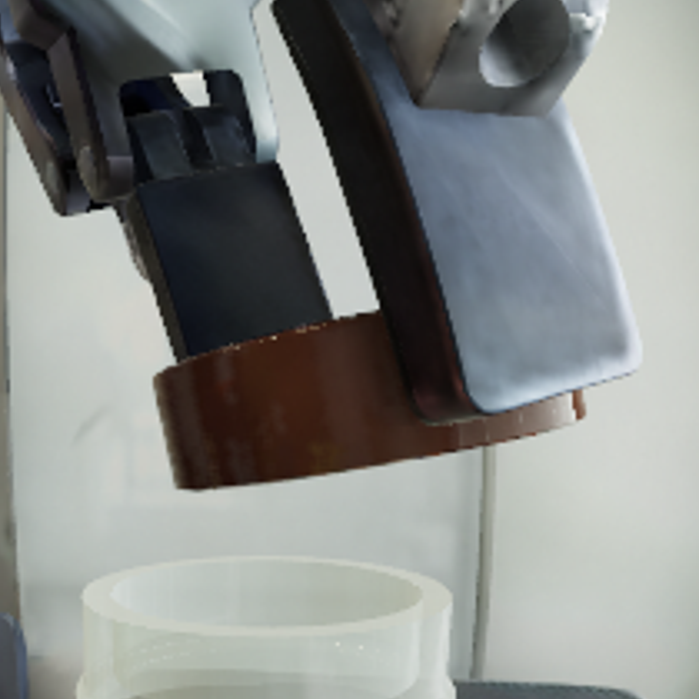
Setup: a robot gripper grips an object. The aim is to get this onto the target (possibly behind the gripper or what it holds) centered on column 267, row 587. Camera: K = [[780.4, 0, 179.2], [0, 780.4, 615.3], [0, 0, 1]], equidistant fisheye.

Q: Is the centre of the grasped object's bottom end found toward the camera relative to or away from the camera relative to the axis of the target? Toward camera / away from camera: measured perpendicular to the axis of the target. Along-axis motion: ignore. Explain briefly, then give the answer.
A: Leading end at [380, 446], target at [267, 587]
Gap along the axis ≈ 14.2 mm
Pushed straight on, it lands at [377, 577]
Its miss has a component of 12.4 px away from the camera
Scale that way ≈ 1.9 px/mm
Offset = 12.4 / 1.9 = 6.5 mm
Answer: Away

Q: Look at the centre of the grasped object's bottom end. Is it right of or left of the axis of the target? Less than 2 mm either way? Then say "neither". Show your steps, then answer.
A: Leading end at [380, 446], target at [267, 587]
Gap along the axis ≈ 14.2 mm
Pushed straight on, it lands at [377, 577]
Its miss has a component of 110.5 px right
Scale that way ≈ 9.44 px/mm
Offset = 110.5 / 9.44 = 11.7 mm
Answer: Right

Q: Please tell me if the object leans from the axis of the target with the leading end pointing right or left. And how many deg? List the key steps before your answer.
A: Leading end at [380, 446]
10 mm back along its center line: [361, 354]
If it were straight, that would be at [380, 353]
The difference has a component of 18.7 px left
At about 9.39 px/mm, that's 18.7 / 9.39 = 2.0 mm
Its top leans asin(2.0 / 10) = 12° that way, so its leading end points right
Answer: 12° right
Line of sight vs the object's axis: 86°
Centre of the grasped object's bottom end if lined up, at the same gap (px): [266, 446]
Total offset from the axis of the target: 13.4 mm
